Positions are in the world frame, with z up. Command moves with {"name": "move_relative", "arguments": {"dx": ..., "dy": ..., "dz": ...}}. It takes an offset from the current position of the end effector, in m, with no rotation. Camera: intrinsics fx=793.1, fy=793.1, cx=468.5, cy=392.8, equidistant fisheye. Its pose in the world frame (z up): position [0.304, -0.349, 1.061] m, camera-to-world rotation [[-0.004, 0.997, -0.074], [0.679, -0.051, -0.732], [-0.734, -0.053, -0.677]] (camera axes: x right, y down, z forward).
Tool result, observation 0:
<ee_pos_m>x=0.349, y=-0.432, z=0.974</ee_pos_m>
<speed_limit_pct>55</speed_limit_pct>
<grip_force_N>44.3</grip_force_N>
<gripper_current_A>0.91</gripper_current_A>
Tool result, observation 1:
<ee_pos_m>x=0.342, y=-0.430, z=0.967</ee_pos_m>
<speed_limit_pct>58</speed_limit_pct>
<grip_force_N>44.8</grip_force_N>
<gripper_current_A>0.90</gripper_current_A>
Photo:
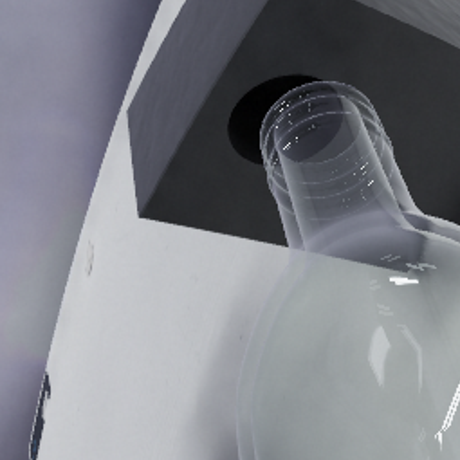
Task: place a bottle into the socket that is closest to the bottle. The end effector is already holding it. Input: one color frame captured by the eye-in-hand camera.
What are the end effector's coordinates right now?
x=0.342, y=-0.430, z=0.967

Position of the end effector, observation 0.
x=0.349, y=-0.432, z=0.974

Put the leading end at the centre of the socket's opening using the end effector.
{"name": "move_relative", "arguments": {"dx": -0.005, "dy": -0.012, "dz": 0.002}}
